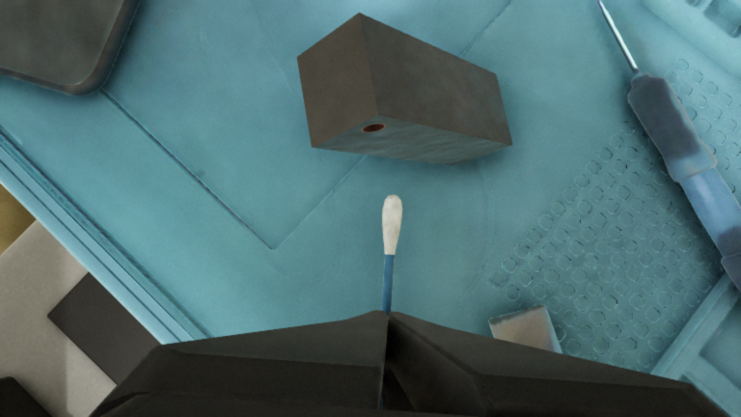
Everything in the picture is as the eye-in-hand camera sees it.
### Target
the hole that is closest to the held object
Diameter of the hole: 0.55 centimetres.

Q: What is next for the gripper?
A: Swing the held object's back end 14 degrees right, pivoting on its leading end. Shift the held object 2 mm left and 2 mm farther from the camera. Then push it straight in.
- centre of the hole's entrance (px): [373, 128]
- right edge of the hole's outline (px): [384, 125]
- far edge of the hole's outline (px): [374, 131]
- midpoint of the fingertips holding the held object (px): [384, 338]
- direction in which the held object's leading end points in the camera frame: [0.07, -0.98, 0.17]
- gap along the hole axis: 18 mm
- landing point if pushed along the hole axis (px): [380, 124]
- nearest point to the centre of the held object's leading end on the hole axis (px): [386, 197]
